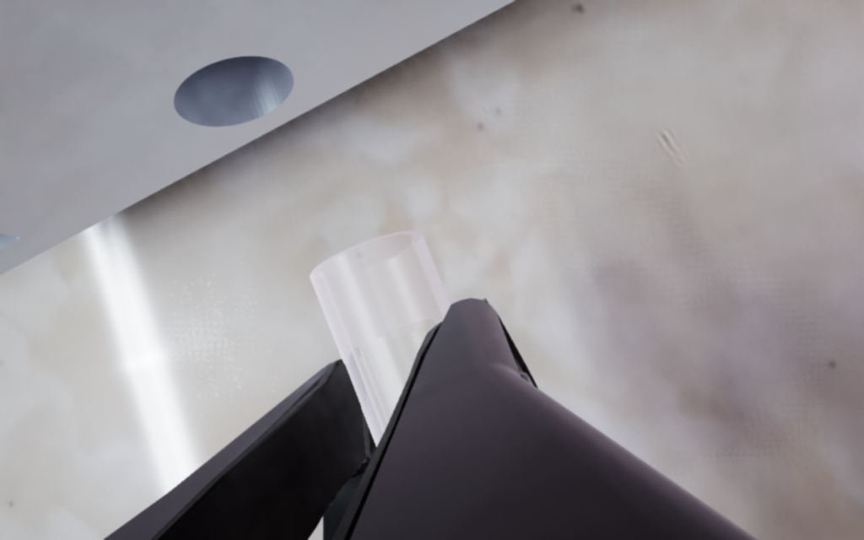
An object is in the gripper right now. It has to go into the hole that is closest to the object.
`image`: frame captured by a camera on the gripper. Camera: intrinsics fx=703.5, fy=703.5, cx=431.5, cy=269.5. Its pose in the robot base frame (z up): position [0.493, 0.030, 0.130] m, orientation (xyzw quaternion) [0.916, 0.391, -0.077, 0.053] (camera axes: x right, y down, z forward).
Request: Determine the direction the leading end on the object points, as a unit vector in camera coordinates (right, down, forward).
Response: [-0.37, -0.91, 0.16]

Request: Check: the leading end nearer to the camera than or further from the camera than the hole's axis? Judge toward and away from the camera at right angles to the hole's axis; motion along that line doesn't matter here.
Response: nearer

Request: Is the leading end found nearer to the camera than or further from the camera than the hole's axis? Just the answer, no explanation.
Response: nearer

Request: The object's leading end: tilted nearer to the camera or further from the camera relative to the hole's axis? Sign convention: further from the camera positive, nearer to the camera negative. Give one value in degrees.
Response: -4

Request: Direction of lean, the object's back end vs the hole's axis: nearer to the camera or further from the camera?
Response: further

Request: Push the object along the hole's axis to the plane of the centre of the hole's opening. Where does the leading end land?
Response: (294, 58)

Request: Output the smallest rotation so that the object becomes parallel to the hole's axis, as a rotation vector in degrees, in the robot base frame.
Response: [-1, -4, 0]

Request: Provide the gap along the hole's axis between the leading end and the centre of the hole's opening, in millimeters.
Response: 30

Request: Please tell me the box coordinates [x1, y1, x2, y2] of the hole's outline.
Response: [173, 56, 293, 126]

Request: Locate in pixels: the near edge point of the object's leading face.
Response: (365, 241)

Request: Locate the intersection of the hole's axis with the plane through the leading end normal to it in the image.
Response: (300, 287)

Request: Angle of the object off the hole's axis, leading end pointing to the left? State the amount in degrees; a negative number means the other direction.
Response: 1

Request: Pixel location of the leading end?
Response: (366, 255)

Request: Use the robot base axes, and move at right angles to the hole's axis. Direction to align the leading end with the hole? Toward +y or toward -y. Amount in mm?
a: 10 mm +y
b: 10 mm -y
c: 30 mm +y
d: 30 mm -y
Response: b

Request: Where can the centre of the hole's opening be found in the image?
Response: (235, 93)

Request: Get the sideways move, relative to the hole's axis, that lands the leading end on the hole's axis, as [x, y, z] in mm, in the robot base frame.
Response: [-3.3, -9.5, -1.0]

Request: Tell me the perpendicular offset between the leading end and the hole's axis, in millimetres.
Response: 10
